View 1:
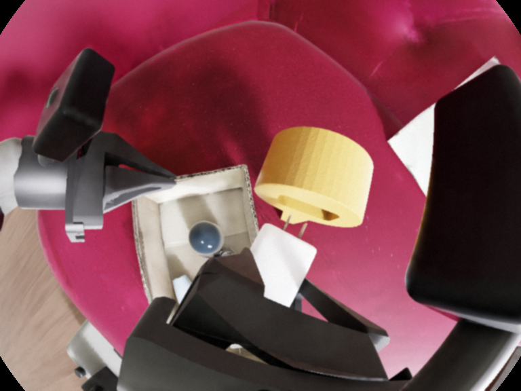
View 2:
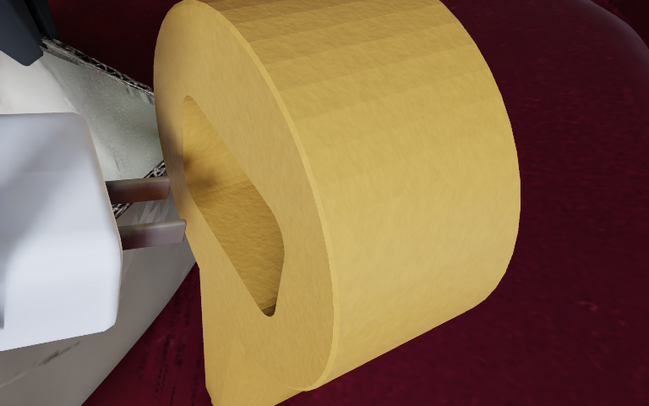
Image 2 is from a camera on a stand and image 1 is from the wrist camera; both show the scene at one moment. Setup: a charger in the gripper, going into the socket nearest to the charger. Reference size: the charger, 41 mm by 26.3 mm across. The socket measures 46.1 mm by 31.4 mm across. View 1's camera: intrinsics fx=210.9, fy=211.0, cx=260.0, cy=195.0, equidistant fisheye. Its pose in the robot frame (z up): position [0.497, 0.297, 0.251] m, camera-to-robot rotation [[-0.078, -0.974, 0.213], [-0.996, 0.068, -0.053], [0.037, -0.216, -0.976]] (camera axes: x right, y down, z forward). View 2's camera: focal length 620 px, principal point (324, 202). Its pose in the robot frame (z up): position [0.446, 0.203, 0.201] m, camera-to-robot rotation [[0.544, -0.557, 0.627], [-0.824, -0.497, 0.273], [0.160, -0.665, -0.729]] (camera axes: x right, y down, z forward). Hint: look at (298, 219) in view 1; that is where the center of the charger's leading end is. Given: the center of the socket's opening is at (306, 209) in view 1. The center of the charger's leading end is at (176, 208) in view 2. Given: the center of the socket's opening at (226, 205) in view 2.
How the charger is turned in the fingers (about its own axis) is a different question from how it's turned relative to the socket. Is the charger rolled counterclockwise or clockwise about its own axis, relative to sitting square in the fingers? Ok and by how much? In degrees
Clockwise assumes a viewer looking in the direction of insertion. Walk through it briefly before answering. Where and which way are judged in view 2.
Across its leading end, its midline runs from (168, 185) to (185, 233)
Square in the fingers, that would run from (169, 180) to (184, 237)
So it's rolled about 12° counterclockwise
=> counterclockwise, 12 deg

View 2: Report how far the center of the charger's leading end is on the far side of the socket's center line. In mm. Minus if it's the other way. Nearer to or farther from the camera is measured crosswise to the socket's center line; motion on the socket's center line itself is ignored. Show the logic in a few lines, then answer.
View 2: leading end at (176, 208), socket at (226, 205)
View 1: leading end at (298, 219), socket at (306, 209)
Let g be the gap along the axis, d the offset away from view 2's camera, and s the offset downward in view 2
s ≈ -2.6 mm
In view 2 it looks 10.0 mm out along the axis: 0.95 g + 0.32 d = 10.0
In view 1 it looks -3.7 mm across the axis (right is positive): -0.76 d + 0.65 s = -3.7
Solving: g = 9.6 mm, d = 2.6 mm
=> 2.6

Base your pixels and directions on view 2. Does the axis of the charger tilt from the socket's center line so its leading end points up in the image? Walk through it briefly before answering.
Leading end at (176, 208)
30 mm back along its center line: (17, 225)
If it were straight, that would be at (24, 256)
The difference has a component of 31.9 px up in the image
At about 5.4 px/mm, that's 31.9 / 5.4 = 5.9 mm
Its back end leans asin(5.9 / 30) = 11° that way, so its leading end points down in the image
=> no

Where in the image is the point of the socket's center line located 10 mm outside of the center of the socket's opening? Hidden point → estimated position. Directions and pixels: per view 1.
(302, 221)

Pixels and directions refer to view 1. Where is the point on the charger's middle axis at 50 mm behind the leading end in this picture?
(266, 282)

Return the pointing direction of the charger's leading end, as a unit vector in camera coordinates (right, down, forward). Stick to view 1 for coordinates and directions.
[0.47, -0.82, 0.34]

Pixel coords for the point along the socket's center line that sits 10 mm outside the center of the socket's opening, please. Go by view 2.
(182, 219)

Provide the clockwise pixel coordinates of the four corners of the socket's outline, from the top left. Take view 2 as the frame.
(182, 82), (288, 234), (271, 329), (183, 184)

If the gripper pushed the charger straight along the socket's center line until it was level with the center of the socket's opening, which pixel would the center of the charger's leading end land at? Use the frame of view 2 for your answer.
(219, 194)

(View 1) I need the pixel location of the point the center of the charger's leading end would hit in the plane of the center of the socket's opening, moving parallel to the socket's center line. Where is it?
(302, 207)
